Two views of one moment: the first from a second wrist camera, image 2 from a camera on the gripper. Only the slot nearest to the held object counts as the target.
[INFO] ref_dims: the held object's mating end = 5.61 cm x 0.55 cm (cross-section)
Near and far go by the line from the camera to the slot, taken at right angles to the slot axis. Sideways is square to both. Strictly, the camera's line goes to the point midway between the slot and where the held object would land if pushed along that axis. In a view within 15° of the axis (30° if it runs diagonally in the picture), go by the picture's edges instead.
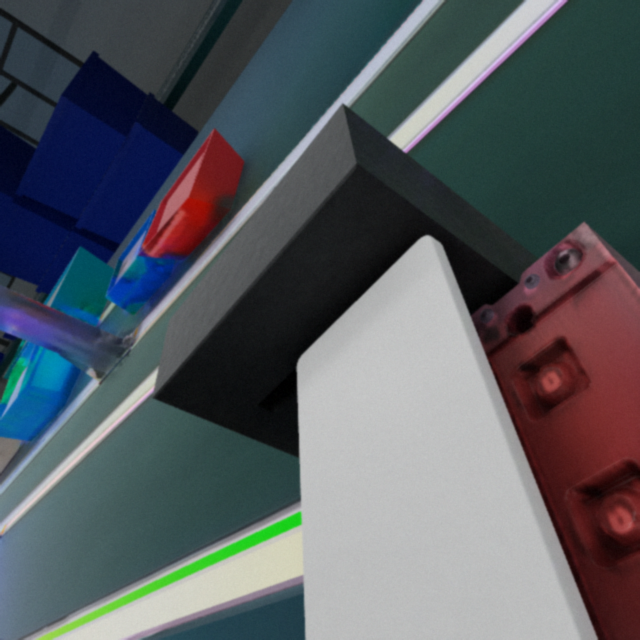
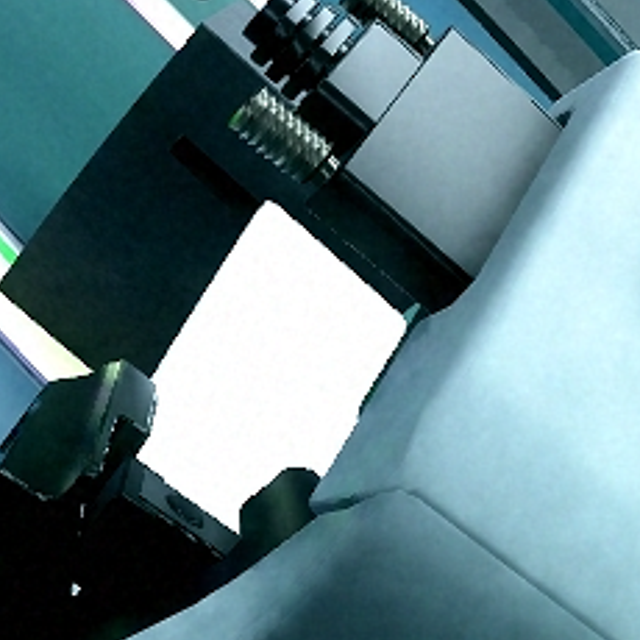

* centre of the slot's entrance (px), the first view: [318, 361]
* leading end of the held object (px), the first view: [362, 304]
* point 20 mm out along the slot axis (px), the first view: [322, 410]
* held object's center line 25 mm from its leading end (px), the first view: [374, 369]
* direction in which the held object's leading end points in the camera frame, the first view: [-0.05, -0.66, 0.75]
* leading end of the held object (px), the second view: [334, 264]
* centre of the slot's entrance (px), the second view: [245, 206]
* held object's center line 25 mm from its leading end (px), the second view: [317, 304]
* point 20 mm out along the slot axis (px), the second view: [226, 232]
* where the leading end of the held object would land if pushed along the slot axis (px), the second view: [338, 253]
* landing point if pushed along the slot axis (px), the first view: [359, 286]
